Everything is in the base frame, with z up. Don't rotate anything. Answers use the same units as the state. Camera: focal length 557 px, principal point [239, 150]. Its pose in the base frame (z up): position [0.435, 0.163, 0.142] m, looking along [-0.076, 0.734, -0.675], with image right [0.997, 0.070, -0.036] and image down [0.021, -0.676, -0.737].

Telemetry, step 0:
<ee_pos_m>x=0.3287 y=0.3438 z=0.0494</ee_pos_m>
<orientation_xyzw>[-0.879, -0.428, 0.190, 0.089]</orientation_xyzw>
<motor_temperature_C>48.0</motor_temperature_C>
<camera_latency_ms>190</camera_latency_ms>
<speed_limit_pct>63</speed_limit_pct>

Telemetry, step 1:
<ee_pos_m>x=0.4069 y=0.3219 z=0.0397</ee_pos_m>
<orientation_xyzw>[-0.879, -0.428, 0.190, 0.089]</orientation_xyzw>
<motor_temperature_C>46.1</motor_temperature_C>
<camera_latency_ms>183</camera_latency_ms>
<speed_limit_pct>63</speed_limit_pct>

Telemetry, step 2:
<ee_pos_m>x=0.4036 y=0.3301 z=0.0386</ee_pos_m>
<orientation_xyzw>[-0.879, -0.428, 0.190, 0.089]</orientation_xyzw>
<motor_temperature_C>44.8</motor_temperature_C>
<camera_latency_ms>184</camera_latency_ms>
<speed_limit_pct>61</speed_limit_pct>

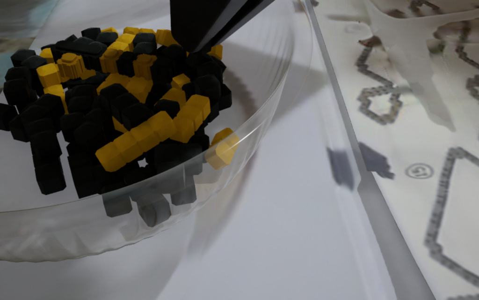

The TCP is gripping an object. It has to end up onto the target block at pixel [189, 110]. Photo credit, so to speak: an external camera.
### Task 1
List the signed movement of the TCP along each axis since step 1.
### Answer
x=-0.0033 y=0.0082 z=-0.0011
